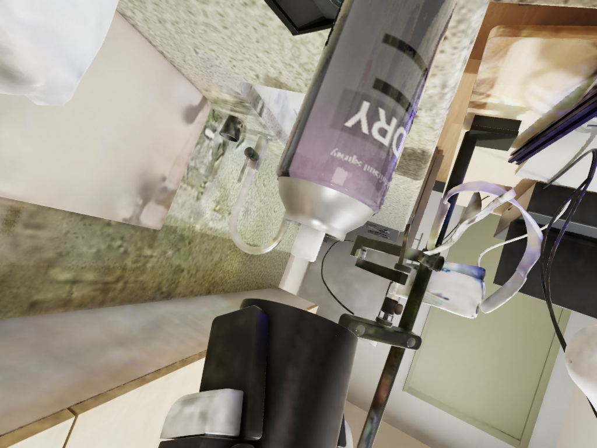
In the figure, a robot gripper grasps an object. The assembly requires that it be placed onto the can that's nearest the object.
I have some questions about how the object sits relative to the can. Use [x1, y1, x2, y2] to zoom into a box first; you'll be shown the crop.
[180, 170, 420, 410]
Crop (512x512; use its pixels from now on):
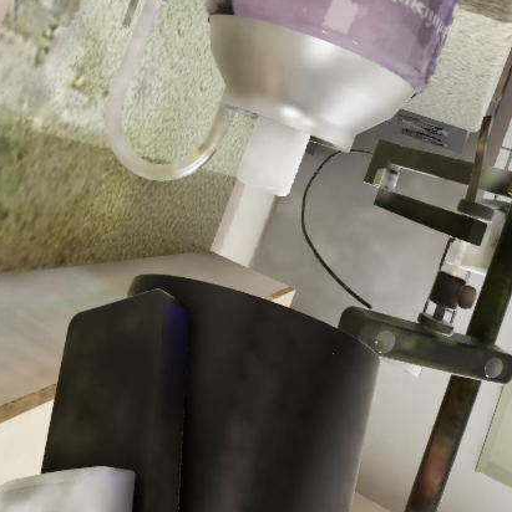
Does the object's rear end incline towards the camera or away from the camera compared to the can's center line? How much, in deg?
24° towards
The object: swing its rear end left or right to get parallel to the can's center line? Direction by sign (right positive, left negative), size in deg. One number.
-3
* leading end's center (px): (253, 323)
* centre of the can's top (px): (260, 188)
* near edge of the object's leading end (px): (263, 297)
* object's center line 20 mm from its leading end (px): (220, 429)
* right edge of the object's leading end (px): (375, 365)
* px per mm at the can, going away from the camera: 0.3
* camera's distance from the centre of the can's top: 13.3 cm
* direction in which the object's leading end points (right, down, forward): [0.30, -0.83, 0.46]
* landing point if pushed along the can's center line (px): (297, 204)
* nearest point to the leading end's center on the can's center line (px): (218, 300)
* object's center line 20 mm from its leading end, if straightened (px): (217, 418)
